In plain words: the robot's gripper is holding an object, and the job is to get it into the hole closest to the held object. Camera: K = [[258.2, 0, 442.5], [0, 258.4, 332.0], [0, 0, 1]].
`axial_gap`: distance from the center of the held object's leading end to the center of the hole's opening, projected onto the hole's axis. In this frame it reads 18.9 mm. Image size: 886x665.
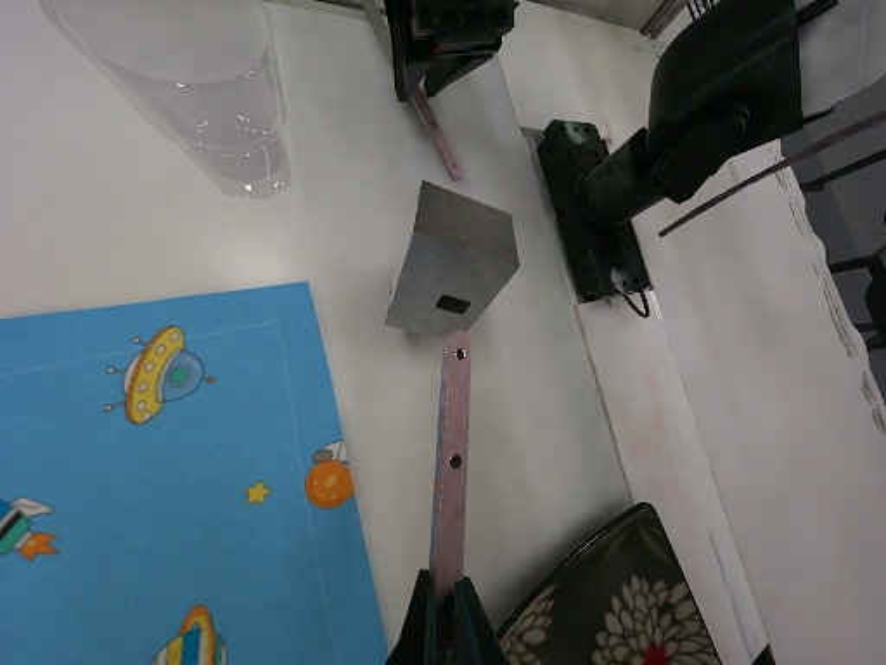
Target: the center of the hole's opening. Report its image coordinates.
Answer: (453, 305)
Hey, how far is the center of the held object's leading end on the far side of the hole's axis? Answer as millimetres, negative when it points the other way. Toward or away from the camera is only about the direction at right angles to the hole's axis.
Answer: -2
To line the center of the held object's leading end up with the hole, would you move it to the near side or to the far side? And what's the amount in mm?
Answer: Far side, 2 mm
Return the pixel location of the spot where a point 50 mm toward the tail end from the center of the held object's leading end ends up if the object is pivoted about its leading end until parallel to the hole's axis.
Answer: (455, 438)
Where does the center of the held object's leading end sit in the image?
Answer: (458, 332)
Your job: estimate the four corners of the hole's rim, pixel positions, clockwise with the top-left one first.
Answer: (442, 293), (472, 302), (463, 315), (434, 307)
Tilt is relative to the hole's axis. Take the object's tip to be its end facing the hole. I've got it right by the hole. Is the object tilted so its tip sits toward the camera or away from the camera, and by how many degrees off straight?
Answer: Tip toward the camera, 14.5°
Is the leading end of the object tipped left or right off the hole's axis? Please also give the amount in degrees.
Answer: Right, 1.5 deg
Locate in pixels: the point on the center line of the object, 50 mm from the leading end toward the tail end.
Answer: (452, 440)
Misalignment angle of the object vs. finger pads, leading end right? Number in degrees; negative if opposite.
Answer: -0.6
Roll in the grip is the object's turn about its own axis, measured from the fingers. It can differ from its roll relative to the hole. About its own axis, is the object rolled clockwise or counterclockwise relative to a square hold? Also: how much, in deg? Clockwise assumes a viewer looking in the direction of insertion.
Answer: Hard to tell from this view: probably between 43.0 deg clockwise and 15.0 deg clockwise. A closer look or another angle would help.
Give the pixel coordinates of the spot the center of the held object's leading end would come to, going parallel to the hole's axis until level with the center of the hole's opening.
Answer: (458, 302)
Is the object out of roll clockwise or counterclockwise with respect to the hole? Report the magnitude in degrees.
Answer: Can't tell exactly from this view: somewhere between 25.0 deg clockwise and 3.0 deg counterclockwise. A closer look or another angle would help.
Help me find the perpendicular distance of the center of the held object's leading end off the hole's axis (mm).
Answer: 4 mm
